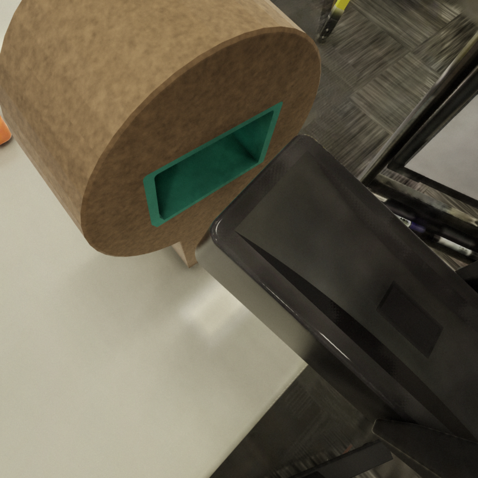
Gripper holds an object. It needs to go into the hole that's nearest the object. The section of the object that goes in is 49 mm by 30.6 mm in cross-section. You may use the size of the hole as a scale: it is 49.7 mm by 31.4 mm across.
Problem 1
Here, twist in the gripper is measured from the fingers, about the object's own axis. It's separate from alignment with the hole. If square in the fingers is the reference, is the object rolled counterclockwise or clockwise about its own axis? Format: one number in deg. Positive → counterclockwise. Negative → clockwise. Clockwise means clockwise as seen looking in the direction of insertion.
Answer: +9
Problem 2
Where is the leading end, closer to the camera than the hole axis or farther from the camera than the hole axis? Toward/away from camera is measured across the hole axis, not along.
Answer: Closer
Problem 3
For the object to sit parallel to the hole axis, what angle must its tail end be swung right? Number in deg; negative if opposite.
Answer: -6
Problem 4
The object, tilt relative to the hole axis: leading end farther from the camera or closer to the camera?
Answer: Closer
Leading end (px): (243, 192)
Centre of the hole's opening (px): (215, 167)
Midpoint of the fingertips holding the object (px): (408, 364)
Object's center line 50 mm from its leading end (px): (354, 295)
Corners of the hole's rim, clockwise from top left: (153, 175), (276, 108), (258, 162), (160, 222)
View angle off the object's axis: 87 degrees
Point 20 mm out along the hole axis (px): (250, 208)
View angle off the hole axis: 66 degrees
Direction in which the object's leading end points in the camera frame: [-0.74, -0.68, -0.03]
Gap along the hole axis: 16.7 mm
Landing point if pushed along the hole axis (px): (212, 157)
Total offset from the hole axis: 8.6 mm
